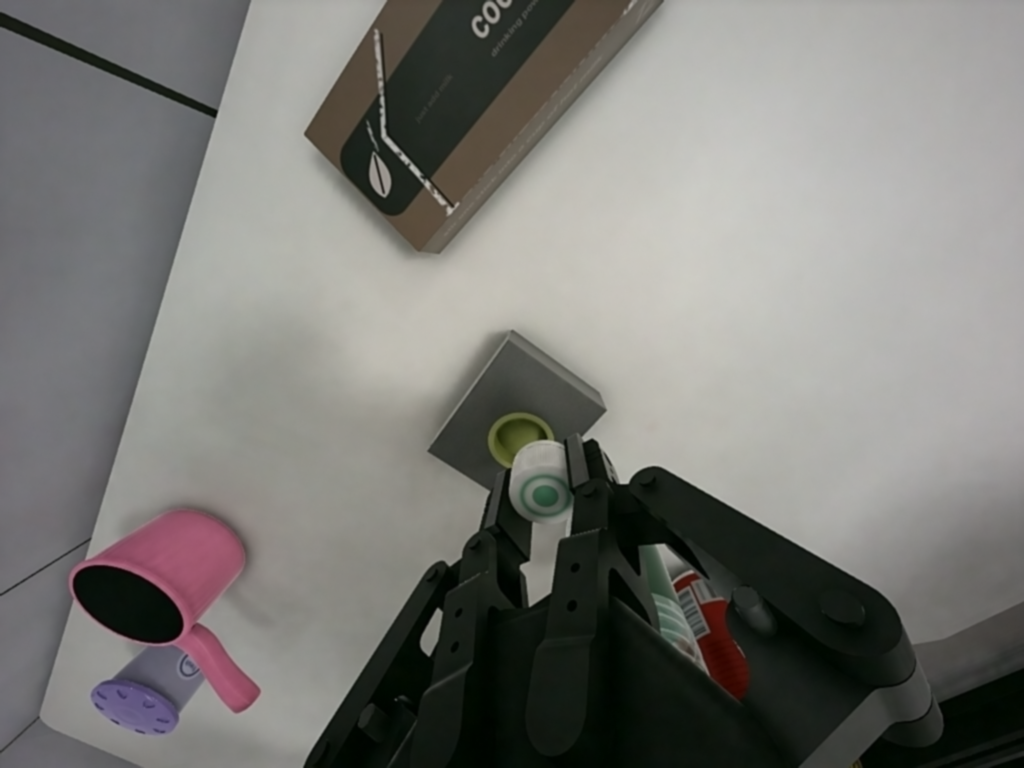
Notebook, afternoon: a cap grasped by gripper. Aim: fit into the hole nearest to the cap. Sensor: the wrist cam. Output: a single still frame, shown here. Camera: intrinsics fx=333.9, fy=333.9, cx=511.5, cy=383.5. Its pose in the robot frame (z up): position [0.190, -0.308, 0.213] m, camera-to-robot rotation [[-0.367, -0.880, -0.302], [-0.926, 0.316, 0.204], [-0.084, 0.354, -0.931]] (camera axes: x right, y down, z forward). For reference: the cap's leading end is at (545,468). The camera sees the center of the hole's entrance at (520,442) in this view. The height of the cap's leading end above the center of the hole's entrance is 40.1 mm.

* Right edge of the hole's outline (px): (548,444)
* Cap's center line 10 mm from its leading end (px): (545,481)
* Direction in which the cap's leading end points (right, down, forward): [0.09, -0.34, 0.94]
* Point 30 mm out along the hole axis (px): (517,473)
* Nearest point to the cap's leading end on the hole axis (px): (516,486)
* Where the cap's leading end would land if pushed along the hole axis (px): (544,427)
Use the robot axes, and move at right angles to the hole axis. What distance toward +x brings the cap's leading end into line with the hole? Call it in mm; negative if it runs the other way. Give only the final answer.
-5
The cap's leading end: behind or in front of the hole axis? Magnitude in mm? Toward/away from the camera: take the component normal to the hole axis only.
In front, 11 mm
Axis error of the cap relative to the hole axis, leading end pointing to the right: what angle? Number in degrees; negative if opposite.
0
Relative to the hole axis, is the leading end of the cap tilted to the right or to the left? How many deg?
0°
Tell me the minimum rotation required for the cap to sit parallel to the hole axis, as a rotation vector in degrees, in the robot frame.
[0, -1, 0]
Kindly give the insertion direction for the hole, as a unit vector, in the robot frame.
[0.00, 0.00, -1.00]
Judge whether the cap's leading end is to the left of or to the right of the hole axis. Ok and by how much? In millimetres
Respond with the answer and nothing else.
Right, 13 mm
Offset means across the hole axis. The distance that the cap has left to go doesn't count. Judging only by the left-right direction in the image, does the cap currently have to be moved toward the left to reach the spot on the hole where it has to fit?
Yes
